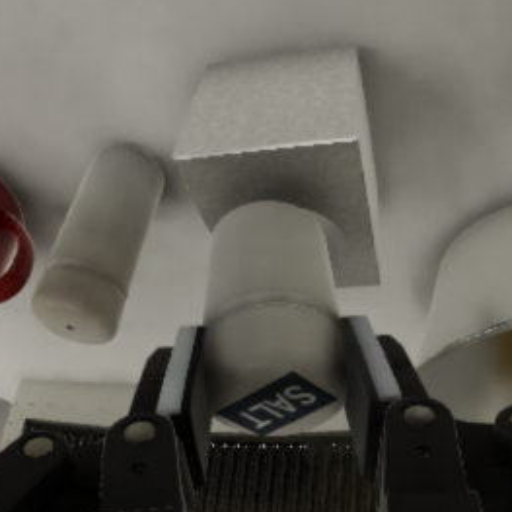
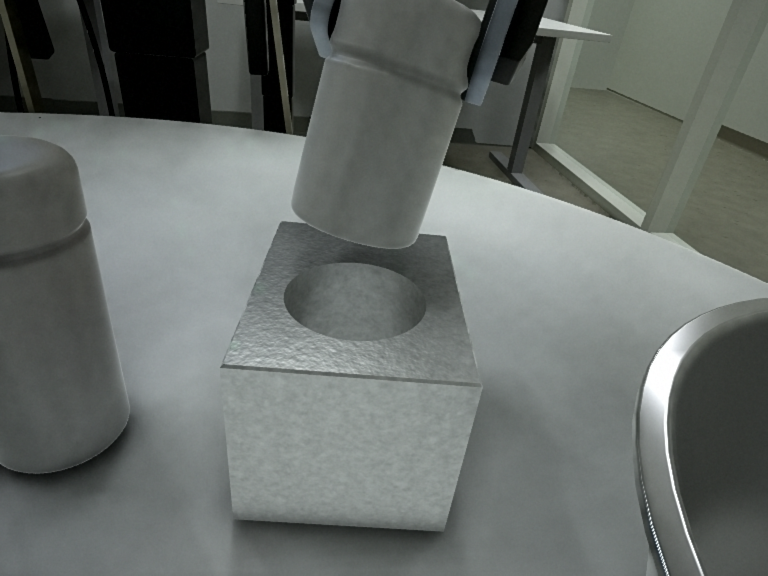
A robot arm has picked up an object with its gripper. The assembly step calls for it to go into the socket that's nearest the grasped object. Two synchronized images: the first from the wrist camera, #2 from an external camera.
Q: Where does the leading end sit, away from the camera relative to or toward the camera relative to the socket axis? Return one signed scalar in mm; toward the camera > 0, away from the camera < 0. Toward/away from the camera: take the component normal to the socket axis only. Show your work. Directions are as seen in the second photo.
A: The second photo: leading end at [352, 226], socket at [355, 297]
The first photo: leading end at [267, 244], socket at [289, 242]
Let g be the gap along the axis, d the offset away from the second photo's camera, and s the offset to the right in the second photo
s ≈ -2.4 mm
In the second photo it looks 20.0 mm out along the axis: 0.84 g + 0.54 d + 0.01 s = 20.0
In the first photo it looks 1.5 mm out along the axis: 0.79 g - 0.58 d - 0.18 s = 1.5
Solving: g = 13.3 mm, d = 16.3 mm
Answer: -16.3

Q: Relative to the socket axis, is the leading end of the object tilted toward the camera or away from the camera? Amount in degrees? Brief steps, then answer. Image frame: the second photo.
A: If it were straight, the object would be seen about 65° from end-on
It's seen about 76° from end-on
Its tail end leans 76 - 65 = 11° away from the camera, so its leading end points toward the camera
Answer: Toward, 11 degrees

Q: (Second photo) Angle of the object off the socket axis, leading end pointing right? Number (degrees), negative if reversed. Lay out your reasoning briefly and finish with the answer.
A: Leading end at [352, 226]
50 mm back along its center line: [406, 41]
If it were straight, that would be at [367, 32]
The difference has a component of 40.6 px right
At about 4.11 px/mm, that's 40.6 / 4.11 = 9.9 mm
Its tail end leans asin(9.9 / 50) = 11° that way, so its leading end points left
Answer: -11
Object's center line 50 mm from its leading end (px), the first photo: [273, 372]
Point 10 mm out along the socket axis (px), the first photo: [287, 265]
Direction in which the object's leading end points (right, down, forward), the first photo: [-0.05, -0.58, 0.81]
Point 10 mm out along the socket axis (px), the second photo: [358, 265]
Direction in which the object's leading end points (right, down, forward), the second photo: [-0.29, 0.90, 0.33]
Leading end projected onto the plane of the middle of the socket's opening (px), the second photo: [349, 267]
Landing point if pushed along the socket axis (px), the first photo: [271, 213]

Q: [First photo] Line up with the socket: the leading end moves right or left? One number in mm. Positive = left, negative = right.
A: -7.4
